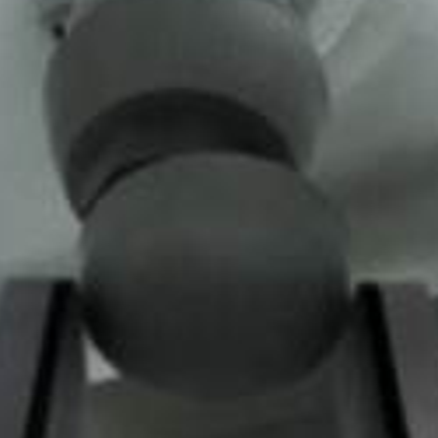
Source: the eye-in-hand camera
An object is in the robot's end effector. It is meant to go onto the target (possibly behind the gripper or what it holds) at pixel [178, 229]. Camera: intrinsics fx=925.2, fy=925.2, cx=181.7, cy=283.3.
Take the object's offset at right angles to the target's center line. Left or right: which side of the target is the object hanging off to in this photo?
right
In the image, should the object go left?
Yes
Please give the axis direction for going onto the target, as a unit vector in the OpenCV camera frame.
[0.04, -0.72, 0.69]
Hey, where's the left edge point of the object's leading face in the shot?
[78, 257]
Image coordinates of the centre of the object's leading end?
[214, 262]
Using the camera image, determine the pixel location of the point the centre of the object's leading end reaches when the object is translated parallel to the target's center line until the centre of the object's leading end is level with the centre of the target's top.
[215, 197]
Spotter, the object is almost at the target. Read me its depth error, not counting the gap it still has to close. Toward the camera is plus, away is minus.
+5 mm
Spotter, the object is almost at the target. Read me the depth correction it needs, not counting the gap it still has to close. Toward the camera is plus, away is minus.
-5 mm
